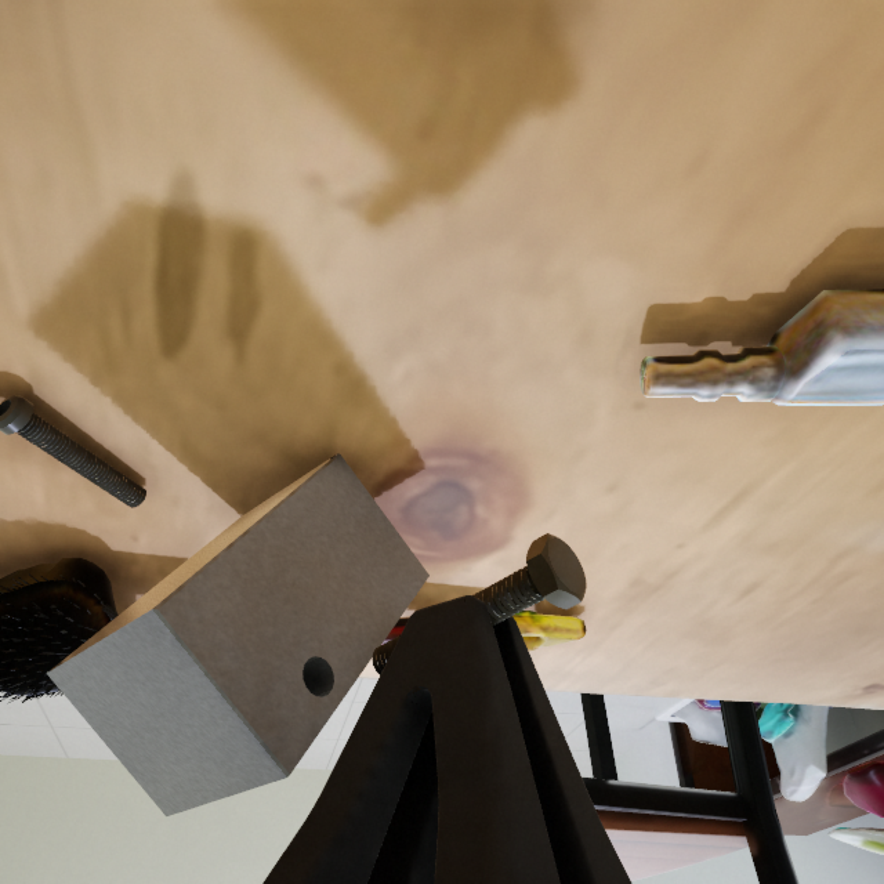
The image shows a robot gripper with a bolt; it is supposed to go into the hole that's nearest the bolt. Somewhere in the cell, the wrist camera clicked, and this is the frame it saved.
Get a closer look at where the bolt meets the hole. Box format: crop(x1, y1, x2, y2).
crop(240, 630, 410, 800)
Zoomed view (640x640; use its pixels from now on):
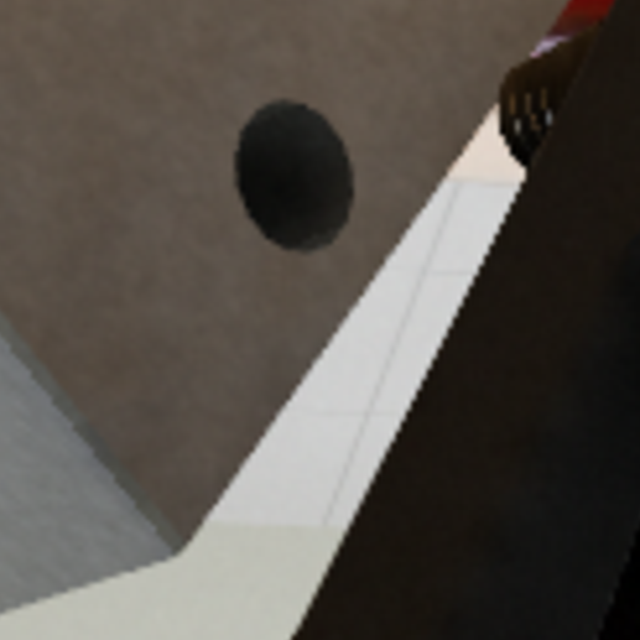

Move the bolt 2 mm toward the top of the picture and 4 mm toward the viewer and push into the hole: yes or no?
No. That move goes the wrong way. Swing the bolt's tail end 4° toward the bottom of the picture, pivoting on its leading end. Move the bolt 2 mm toward the top of the picture and 4 mm away from the viewer. Then slide it straight in.

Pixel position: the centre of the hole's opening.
(295, 175)

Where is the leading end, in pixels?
(537, 126)

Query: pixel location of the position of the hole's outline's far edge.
(348, 154)

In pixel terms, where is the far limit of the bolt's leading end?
(575, 110)

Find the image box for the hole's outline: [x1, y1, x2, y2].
[235, 100, 352, 253]

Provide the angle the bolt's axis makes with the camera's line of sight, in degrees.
49°

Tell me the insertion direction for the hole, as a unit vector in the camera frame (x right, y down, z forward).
[-0.73, 0.44, 0.53]

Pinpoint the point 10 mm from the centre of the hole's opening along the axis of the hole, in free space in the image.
(422, 122)

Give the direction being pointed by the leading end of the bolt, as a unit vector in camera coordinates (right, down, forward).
[-0.72, 0.50, 0.48]

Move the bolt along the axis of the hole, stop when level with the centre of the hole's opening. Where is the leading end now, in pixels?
(248, 244)

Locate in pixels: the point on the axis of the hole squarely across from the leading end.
(578, 55)

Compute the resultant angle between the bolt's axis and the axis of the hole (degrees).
5°
